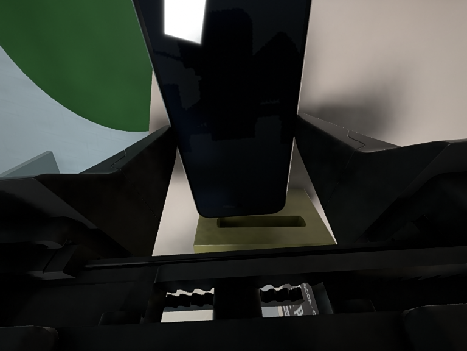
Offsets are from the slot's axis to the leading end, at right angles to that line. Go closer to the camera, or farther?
Farther.
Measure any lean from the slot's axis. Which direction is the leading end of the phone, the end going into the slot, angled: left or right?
right
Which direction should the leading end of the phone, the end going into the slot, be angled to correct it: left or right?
left
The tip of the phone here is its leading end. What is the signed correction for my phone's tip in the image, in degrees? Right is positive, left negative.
-4.6°
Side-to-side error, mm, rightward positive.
-17.8 mm
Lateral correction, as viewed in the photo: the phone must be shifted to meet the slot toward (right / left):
Right
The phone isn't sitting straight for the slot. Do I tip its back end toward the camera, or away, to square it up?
Away
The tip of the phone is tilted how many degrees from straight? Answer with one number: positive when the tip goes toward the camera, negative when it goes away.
-3.3°
